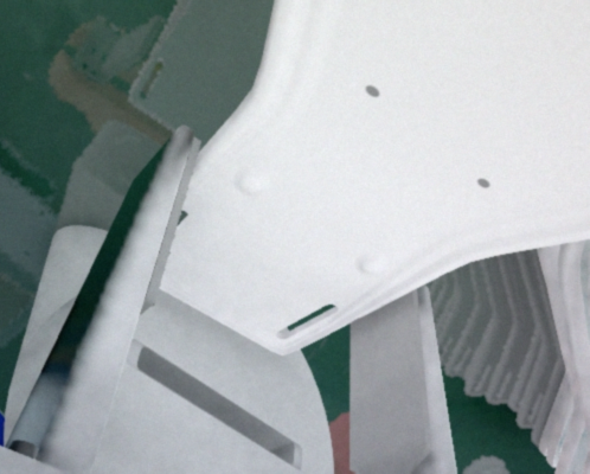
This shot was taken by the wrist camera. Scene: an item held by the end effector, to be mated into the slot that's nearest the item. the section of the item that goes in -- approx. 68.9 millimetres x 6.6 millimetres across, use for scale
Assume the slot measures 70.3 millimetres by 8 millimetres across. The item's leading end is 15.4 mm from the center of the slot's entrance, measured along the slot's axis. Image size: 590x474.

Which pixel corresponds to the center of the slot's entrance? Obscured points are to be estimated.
(222, 408)

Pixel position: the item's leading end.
(203, 305)

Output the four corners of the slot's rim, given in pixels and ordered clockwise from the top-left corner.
(142, 344), (294, 443), (293, 465), (135, 367)

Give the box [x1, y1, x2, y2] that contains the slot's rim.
[135, 344, 294, 465]

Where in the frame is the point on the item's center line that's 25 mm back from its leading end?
(253, 268)

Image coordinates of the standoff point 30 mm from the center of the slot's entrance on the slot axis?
(292, 380)

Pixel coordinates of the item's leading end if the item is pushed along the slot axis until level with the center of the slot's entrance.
(172, 323)

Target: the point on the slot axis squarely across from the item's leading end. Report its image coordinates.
(256, 394)

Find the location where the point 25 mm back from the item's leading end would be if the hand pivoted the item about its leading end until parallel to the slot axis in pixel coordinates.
(261, 272)

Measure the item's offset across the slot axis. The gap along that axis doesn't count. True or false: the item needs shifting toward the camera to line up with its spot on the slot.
False

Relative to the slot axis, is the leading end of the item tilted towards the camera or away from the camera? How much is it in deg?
5° away

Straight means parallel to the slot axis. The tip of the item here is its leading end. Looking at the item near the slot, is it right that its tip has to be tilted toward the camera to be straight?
Yes

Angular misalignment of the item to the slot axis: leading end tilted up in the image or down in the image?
down

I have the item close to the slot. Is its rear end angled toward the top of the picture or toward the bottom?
Top

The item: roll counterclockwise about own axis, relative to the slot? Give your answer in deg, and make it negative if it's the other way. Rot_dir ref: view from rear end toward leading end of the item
2

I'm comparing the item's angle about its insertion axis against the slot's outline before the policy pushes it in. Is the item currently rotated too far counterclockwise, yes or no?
Yes.

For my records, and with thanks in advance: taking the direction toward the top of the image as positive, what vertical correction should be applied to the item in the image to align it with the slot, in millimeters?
-31.7 mm
